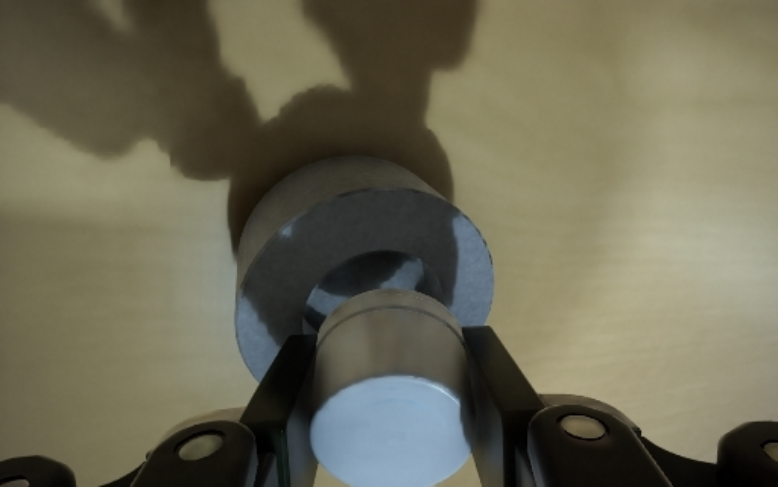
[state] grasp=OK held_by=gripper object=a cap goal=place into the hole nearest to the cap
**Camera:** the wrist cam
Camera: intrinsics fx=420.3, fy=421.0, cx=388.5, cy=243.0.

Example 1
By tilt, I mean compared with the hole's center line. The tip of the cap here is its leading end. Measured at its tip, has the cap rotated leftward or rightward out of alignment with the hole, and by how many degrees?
Rightward, 15°
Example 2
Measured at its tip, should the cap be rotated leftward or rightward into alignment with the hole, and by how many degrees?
Leftward, 15°
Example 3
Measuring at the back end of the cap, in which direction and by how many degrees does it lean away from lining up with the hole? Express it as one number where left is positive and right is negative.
+15°
